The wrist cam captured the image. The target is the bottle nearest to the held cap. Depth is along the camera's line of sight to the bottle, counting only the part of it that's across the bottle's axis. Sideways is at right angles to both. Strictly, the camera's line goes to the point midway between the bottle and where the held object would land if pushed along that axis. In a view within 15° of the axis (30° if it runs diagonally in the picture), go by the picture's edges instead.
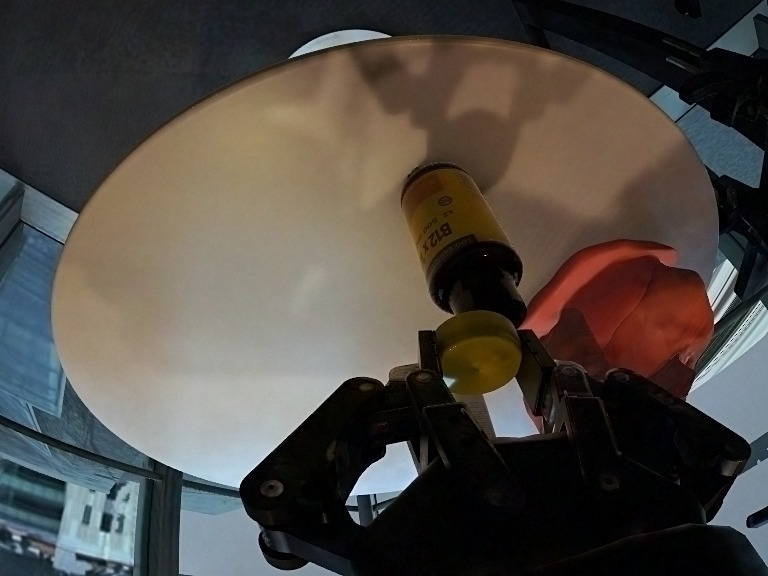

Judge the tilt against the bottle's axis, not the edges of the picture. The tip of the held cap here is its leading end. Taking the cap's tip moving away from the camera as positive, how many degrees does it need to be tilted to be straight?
-13°
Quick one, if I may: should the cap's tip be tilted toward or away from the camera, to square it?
Toward
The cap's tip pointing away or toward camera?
away
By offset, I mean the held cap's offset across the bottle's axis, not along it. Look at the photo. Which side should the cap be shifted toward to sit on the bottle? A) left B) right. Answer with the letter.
B
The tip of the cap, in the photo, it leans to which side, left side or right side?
right
